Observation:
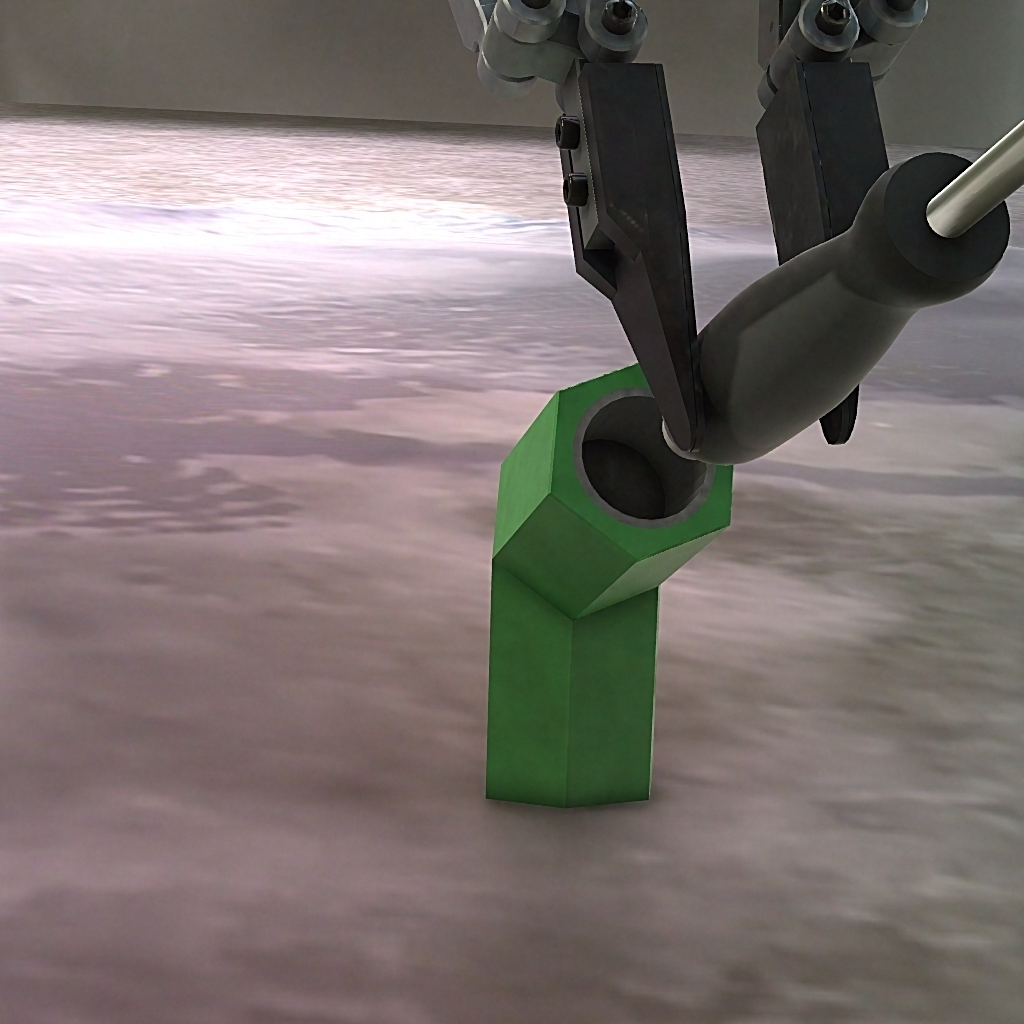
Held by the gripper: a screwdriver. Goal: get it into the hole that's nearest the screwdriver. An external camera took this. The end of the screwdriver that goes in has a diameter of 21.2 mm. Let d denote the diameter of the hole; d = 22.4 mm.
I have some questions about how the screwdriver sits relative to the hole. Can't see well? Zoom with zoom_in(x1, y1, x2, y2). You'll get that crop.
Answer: zoom_in(510, 90, 930, 510)
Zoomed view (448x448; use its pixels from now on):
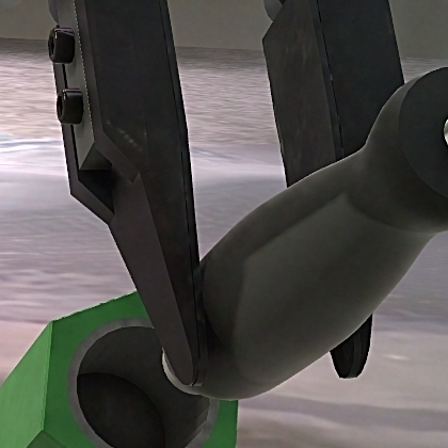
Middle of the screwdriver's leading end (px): [192, 363]
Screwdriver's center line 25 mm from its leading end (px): [249, 316]
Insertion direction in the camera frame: [-0.25, 0.30, 0.92]
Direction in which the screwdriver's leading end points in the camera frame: [-0.25, 0.24, 0.94]
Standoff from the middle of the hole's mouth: 14.7 mm
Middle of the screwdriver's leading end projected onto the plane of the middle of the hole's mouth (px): [163, 393]
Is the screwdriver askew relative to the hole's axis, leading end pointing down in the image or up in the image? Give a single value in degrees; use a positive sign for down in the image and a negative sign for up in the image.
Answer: -3.4
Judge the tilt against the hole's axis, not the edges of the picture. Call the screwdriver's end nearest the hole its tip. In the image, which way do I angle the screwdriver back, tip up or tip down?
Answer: Tip down
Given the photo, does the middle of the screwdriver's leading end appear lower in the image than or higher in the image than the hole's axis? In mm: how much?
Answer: 0.0 mm
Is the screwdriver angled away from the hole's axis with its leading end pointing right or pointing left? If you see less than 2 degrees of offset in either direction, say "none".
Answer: none
